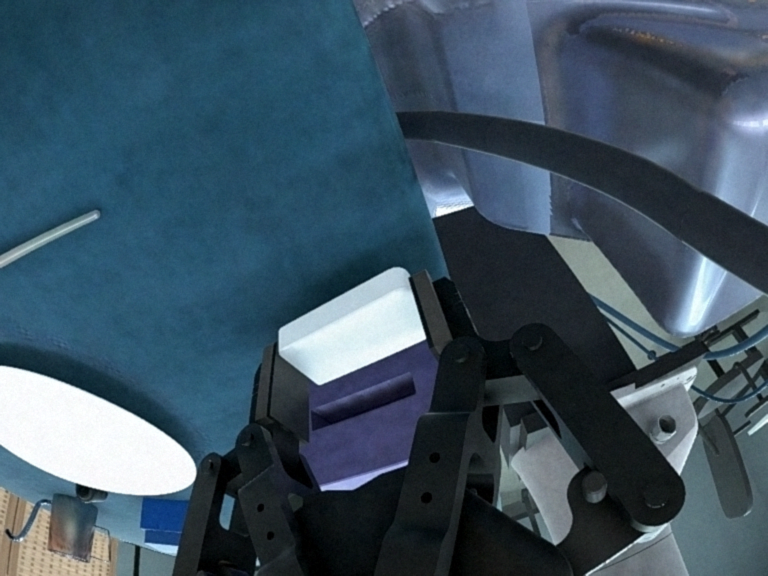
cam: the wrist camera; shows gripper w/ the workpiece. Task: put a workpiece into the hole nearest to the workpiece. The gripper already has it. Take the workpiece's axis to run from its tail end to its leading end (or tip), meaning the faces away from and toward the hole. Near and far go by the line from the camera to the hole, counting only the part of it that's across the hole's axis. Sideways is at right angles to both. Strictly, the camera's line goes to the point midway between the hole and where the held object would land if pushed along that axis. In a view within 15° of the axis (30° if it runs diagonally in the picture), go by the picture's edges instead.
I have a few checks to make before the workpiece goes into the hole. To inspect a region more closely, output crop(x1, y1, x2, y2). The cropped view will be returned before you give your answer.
crop(200, 160, 580, 540)
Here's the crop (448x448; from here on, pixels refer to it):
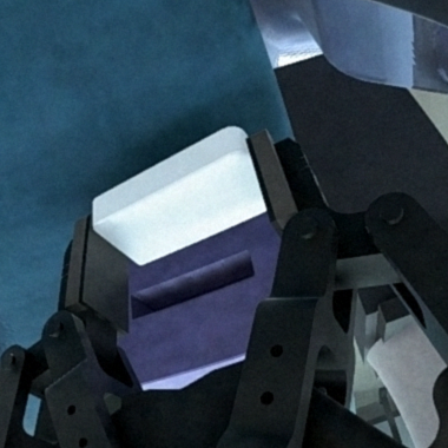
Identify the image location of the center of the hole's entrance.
(188, 286)
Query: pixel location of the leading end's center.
(205, 224)
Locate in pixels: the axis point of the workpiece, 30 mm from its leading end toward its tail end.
(160, 176)
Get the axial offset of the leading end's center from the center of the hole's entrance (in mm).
31.2 mm
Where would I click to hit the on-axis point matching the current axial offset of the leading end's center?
(148, 252)
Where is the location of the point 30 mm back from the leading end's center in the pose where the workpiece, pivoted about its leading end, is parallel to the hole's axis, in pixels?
(162, 174)
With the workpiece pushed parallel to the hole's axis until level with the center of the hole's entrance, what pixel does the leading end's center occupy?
(240, 262)
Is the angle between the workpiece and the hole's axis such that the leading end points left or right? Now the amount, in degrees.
Right, 1°
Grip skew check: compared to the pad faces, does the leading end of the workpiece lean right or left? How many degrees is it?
0°
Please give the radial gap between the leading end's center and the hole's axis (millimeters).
23.7 mm
